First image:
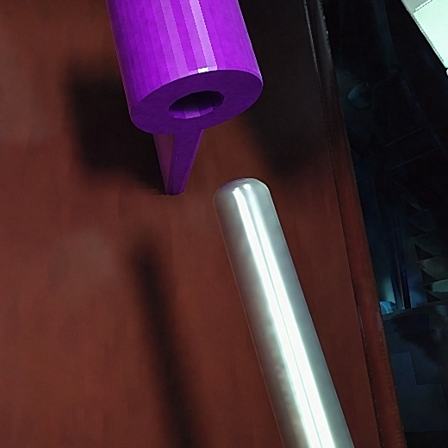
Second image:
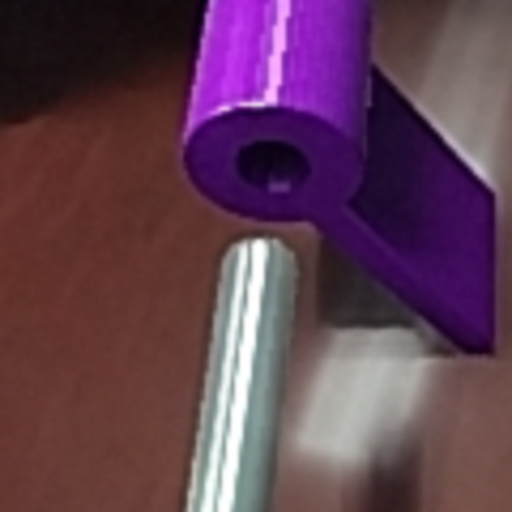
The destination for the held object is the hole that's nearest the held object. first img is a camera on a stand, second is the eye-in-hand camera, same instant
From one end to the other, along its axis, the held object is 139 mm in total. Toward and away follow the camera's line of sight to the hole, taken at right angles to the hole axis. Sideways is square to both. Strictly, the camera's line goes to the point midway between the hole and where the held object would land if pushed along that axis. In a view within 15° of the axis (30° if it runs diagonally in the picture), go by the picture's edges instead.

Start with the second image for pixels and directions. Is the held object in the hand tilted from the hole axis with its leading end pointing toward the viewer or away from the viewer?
Away

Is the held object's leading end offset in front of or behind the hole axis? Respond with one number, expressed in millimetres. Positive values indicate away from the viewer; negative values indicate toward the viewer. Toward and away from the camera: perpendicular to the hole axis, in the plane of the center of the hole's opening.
-4.0

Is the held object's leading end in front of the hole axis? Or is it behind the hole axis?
In front
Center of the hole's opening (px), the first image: (195, 105)
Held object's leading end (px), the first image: (236, 183)
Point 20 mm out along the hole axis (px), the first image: (220, 199)
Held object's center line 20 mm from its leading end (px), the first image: (269, 291)
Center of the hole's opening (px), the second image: (272, 166)
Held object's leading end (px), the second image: (261, 251)
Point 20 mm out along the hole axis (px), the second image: (258, 278)
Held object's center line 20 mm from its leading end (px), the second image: (246, 374)
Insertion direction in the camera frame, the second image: [0.13, -0.80, 0.59]
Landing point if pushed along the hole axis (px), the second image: (275, 148)
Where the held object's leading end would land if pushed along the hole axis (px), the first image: (211, 95)
